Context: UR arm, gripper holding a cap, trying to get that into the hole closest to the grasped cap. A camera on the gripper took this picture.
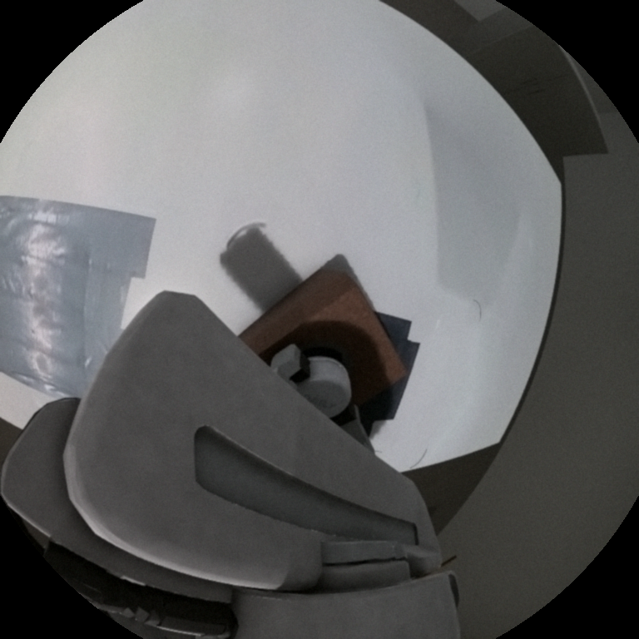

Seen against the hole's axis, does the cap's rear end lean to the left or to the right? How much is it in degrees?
Left, 8 degrees

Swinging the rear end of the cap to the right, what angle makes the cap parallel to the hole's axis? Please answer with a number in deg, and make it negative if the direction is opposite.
8

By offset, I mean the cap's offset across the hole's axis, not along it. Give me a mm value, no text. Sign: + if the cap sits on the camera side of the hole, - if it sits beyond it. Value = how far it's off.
2.3

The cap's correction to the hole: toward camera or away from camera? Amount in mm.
Away from camera, 2.3 mm.

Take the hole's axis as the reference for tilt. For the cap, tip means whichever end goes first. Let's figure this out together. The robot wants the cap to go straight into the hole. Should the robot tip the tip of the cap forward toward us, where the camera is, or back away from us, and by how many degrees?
Forward toward us, 6 degrees.

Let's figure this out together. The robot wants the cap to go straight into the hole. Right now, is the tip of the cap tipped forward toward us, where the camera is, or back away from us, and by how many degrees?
Back away from us, 6 degrees.
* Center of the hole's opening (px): (315, 373)
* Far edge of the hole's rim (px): (322, 394)
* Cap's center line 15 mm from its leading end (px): (319, 396)
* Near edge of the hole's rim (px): (306, 349)
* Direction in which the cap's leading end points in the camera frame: [-0.08, -0.45, 0.89]
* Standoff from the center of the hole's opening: 0.0093 m
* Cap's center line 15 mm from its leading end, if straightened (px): (323, 397)
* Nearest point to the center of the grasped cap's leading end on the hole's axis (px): (318, 382)
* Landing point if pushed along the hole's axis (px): (314, 371)
